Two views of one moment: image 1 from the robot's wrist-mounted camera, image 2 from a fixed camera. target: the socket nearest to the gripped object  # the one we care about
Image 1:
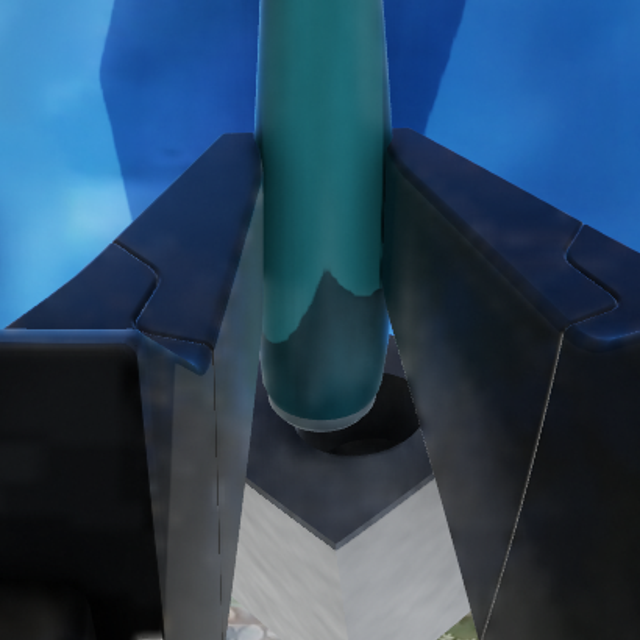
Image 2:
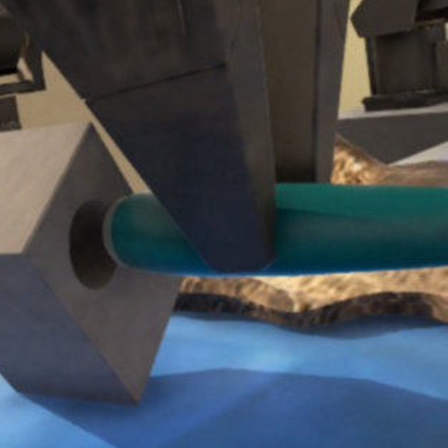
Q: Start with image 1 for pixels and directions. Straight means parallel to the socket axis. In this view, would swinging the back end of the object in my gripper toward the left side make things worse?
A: No
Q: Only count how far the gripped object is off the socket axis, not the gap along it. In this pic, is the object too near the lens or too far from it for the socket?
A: Too near
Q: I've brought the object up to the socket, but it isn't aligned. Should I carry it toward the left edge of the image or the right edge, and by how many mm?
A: The right edge, 5 mm
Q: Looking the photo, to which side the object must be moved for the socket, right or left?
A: Right
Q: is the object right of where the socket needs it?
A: no
